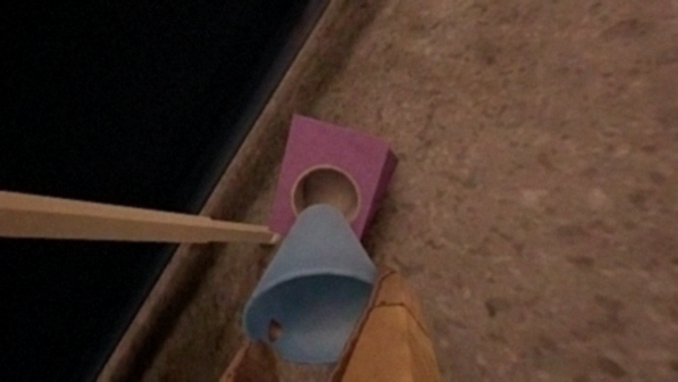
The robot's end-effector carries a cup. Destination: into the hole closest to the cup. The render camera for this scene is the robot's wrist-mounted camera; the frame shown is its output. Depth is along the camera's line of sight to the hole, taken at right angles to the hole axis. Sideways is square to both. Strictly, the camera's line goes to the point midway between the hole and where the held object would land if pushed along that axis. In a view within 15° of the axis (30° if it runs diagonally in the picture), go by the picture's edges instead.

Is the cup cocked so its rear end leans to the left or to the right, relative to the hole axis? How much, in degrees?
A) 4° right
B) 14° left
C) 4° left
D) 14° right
D

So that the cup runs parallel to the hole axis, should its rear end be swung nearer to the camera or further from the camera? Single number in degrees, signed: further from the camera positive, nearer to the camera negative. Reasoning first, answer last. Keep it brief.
Leading end at (321, 222)
50 mm back along its center line: (321, 265)
If it were straight, that would be at (310, 247)
The difference has a component of 14.2 px further from the camera
At about 1.32 px/mm, that's 14.2 / 1.32 = 10.8 mm
Its rear end leans asin(10.8 / 50) = 12° that way, so its leading end points nearer to the camera
Final answer: -12

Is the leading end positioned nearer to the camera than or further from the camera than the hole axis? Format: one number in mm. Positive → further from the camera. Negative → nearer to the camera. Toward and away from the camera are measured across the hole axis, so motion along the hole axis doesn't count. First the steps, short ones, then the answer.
Leading end at (321, 222), hole at (325, 200)
Gap along the axis ≈ 17.1 mm
Pushed straight in, it lands at (323, 217)
Its miss has a component of 16.1 px further from the camera
Scale that way ≈ 1.01 px/mm
Offset = 16.1 / 1.01 = 15.9 mm
Final answer: 15.9

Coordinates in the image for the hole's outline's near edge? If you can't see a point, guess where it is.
(339, 170)

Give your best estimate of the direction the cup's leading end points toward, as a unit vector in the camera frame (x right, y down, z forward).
[-0.07, -0.48, 0.87]
